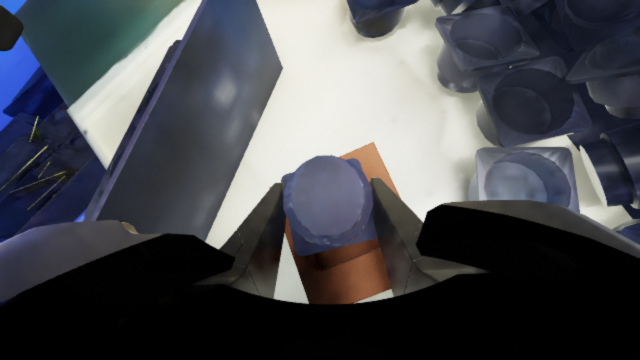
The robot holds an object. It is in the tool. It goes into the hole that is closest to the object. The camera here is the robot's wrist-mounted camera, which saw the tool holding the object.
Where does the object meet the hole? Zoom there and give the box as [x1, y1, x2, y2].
[240, 90, 440, 290]
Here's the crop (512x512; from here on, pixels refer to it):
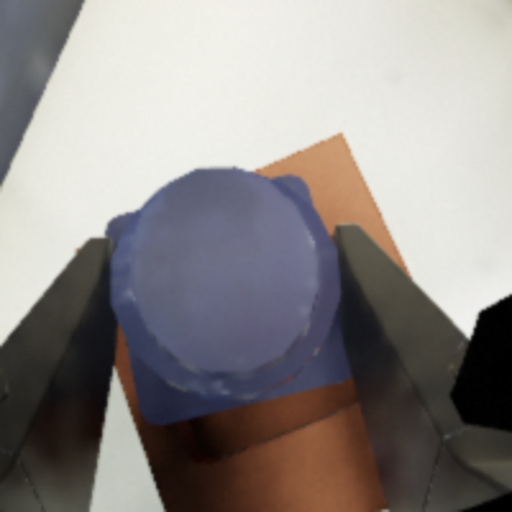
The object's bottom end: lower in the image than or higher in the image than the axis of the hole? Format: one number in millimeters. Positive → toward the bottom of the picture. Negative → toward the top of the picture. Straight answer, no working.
-6.1
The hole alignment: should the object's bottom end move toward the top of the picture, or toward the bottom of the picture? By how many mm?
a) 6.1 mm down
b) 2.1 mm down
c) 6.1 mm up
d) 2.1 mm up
a
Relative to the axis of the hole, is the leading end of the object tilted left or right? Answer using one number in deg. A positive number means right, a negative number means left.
-7
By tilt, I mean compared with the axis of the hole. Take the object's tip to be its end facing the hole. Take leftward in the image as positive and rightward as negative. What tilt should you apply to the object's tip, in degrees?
-7°
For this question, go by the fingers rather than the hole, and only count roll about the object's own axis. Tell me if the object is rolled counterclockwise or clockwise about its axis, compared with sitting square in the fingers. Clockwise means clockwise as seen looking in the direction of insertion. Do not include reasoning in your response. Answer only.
counterclockwise
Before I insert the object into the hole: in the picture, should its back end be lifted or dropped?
Dropped
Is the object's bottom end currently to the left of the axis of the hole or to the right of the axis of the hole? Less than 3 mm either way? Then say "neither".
left
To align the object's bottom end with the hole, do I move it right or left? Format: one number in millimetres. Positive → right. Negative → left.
4.3
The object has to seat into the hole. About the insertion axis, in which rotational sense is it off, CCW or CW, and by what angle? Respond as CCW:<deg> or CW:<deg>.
CW:8
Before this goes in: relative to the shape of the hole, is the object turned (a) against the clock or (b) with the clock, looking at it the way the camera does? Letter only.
b
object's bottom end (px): (227,296)
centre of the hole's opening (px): (252,328)
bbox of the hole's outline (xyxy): [121, 193, 397, 471]
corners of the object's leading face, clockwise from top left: (103,221), (302,174), (361,377), (144,429)
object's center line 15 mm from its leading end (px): (225,282)
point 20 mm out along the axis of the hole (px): (238,320)
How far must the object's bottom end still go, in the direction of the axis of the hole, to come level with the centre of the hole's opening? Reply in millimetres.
Hard to tell from nearly end-on: probably 0 to 15 mm. A look from the side would settle it.
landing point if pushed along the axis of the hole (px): (231,299)
